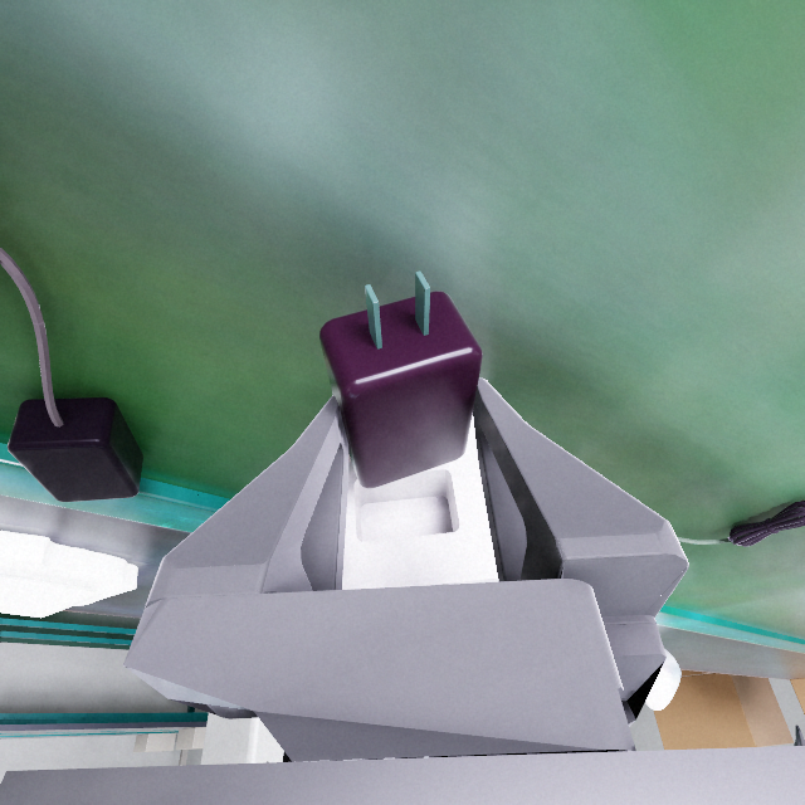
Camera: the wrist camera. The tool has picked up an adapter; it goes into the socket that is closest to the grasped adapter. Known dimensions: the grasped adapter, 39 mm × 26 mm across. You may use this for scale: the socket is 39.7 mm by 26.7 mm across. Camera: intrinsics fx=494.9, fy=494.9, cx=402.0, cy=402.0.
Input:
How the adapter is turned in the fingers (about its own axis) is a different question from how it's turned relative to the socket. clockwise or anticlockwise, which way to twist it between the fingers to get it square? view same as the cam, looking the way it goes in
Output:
clockwise

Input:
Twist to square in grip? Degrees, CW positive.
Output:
+18°

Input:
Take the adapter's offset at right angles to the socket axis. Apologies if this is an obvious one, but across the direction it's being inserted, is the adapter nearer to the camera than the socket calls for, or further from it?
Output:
further

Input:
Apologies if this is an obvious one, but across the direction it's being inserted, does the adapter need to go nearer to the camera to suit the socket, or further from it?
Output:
nearer

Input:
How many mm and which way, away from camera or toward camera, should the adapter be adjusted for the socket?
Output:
10.5 mm toward the camera.

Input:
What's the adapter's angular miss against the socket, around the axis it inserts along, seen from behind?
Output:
14 degrees counterclockwise

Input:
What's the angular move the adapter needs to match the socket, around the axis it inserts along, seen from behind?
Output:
14 degrees clockwise
